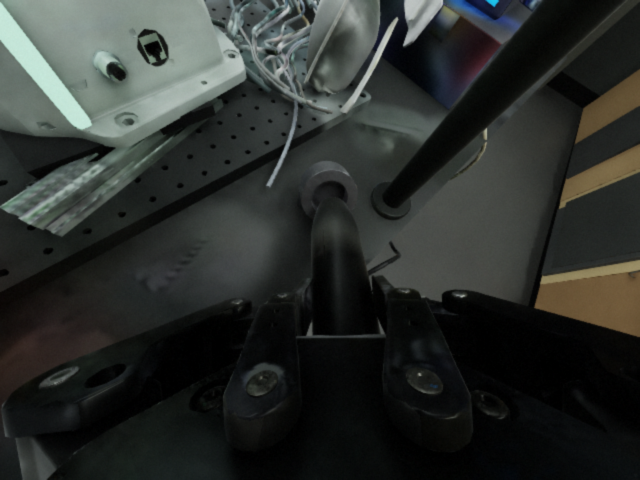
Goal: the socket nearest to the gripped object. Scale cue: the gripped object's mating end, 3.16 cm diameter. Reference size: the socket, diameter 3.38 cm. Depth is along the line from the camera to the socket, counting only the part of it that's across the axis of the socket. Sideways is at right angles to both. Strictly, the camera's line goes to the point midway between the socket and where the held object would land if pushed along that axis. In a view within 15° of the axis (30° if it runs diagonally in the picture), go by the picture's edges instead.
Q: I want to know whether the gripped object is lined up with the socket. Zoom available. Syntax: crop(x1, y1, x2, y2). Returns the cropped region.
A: crop(220, 140, 450, 370)
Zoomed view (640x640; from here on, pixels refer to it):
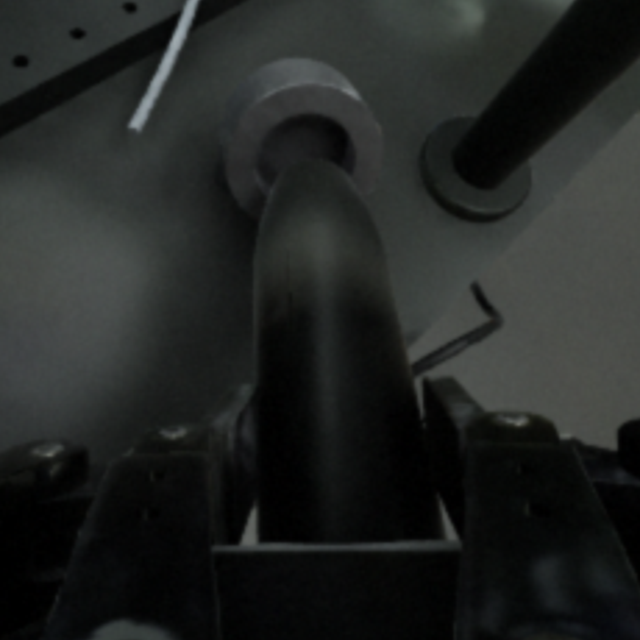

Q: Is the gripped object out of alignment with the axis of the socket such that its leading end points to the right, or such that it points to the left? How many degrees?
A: 10° right

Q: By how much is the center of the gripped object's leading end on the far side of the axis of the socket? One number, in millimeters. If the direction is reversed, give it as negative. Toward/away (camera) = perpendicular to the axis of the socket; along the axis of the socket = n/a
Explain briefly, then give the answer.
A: Leading end at x=310, y=186, socket at x=305, y=164
Gap along the axis ≈ 4.7 mm
Pushed straight in, it lands at x=308, y=179
Its miss has a component of 15.7 px further from the camera
Scale that way ≈ 2.71 px/mm
Offset = 15.7 / 2.71 = 5.8 mm
Final answer: 5.8

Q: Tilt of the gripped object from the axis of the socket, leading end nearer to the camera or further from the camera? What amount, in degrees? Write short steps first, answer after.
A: Leading end at x=310, y=186
50 mm back along its center line: x=324, y=312
If it were straight, that would be at x=345, y=275
The difference has a component of 32.4 px further from the camera
At about 2.9 px/mm, that's 32.4 / 2.9 = 11.2 mm
Its tail end leans asin(11.2 / 50) = 13° that way, so its leading end points nearer to the camera
Final answer: 13° nearer
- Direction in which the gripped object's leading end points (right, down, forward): [-0.04, -0.79, 0.61]
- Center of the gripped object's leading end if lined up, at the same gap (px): x=307, y=170
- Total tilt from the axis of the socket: 17°
